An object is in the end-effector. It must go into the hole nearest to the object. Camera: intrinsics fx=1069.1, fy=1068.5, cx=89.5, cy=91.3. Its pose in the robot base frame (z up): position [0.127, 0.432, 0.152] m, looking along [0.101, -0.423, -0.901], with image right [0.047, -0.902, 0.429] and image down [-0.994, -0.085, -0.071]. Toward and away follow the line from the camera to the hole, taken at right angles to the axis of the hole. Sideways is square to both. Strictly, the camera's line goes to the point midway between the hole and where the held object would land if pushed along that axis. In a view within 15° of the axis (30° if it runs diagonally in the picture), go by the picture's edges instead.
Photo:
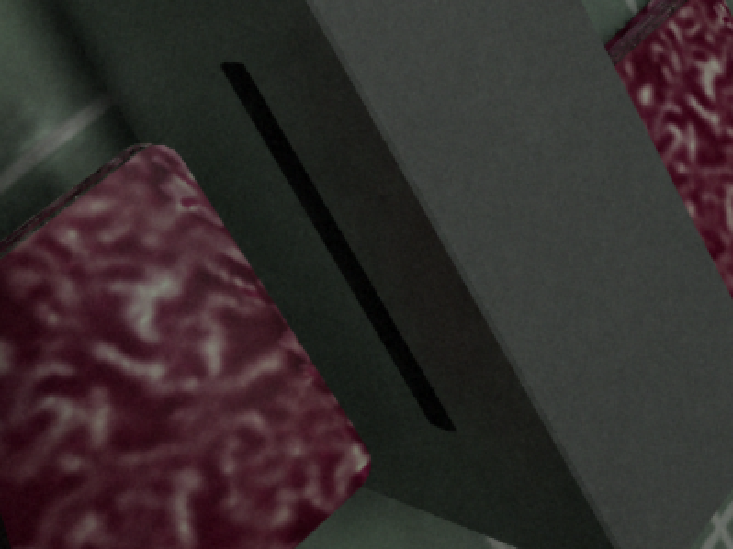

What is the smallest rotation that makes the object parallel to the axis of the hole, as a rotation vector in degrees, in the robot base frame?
[7, 6, -2]
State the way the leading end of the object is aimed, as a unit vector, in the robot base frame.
[0.63, -0.76, 0.16]
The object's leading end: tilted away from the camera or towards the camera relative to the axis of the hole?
Towards
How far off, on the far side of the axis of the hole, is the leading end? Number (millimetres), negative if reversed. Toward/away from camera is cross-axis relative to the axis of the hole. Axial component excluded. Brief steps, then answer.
Leading end at x=273, y=305, hole at x=341, y=253
Gap along the axis ≈ 10.1 mm
Pushed straight in, it lands at x=323, y=260
Its miss has a component of 17.8 px away from the camera
Scale that way ≈ 3.43 px/mm
Offset = 17.8 / 3.43 = 5.2 mm
Answer: 5.2
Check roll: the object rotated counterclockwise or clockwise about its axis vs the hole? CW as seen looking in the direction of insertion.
Clockwise
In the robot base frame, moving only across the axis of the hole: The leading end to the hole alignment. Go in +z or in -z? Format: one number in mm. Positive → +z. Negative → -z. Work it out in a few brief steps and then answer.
Move down in the image ≈ 1.0 mm, along [-0.70, -0.54, 0.46]
Move away from the camera ≈ -5.2 mm, along [-0.37, -0.28, -0.89]
z: 1.0 × 0.46 + -5.2 × -0.89 = 5.1 mm
Answer: 5.1
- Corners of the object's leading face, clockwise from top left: x=163, y=136, x=175, y=139, x=375, y=460, x=358, y=449
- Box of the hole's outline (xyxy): [218, 60, 458, 433]
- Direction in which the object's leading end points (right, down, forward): [0.79, -0.57, 0.24]
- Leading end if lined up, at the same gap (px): x=290, y=300
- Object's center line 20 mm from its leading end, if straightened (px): x=167, y=404
